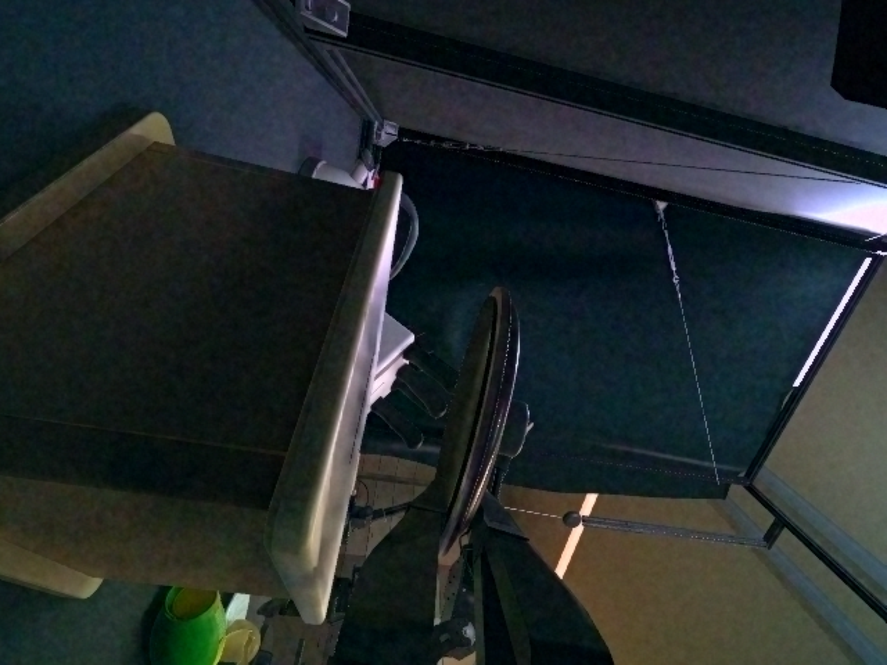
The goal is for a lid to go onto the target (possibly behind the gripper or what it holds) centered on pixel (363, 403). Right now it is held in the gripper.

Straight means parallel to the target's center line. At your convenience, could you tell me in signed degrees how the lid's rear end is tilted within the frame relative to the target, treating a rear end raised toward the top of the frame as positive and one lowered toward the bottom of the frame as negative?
-6°

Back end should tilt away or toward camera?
away

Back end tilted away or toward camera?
toward

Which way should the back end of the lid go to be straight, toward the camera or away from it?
Away from the camera, by 5°.

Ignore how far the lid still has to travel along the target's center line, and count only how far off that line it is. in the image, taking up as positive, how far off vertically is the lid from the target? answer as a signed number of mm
+3 mm

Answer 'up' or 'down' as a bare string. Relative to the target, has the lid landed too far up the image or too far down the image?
up

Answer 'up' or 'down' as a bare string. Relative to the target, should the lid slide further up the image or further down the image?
down
